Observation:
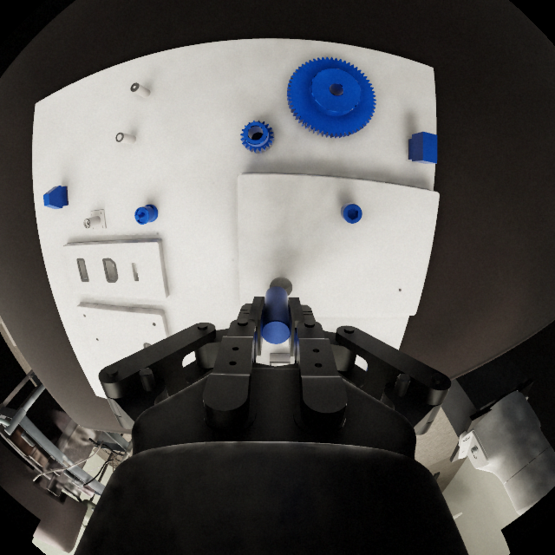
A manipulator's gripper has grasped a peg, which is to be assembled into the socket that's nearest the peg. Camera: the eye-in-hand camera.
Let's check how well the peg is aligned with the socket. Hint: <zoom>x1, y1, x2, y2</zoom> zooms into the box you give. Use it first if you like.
<zoom>230, 260, 330, 360</zoom>
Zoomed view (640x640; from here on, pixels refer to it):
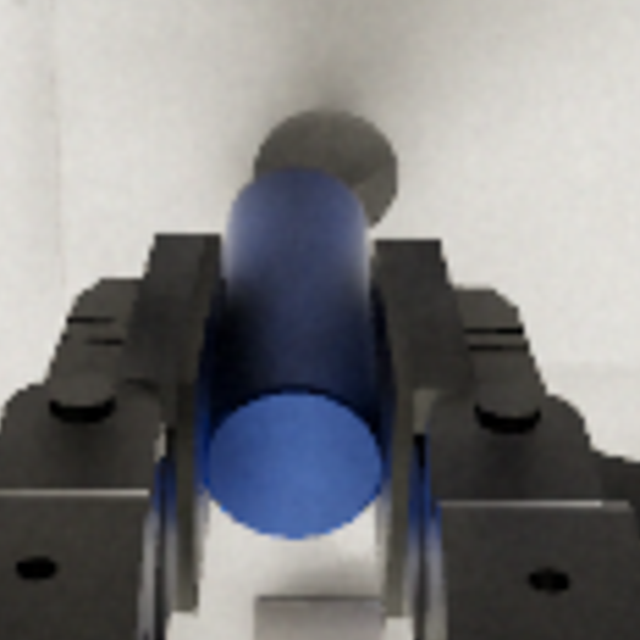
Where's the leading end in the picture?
(296, 228)
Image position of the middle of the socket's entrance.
(325, 177)
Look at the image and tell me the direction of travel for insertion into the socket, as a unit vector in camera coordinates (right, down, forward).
[0.01, -0.37, 0.93]
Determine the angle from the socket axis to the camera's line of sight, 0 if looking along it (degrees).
24
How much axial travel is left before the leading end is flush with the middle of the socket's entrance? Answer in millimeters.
4.1 mm
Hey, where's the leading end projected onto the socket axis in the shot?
(326, 192)
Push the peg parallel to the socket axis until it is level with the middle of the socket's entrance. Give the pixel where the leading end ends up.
(297, 212)
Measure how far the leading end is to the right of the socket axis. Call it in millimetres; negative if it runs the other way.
-3.3
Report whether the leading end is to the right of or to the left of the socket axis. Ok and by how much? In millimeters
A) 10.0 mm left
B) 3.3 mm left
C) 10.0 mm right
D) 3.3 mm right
B
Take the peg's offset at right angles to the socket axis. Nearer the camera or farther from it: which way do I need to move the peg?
Nearer the camera.
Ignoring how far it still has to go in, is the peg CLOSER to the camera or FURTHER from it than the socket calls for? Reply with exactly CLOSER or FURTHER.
FURTHER
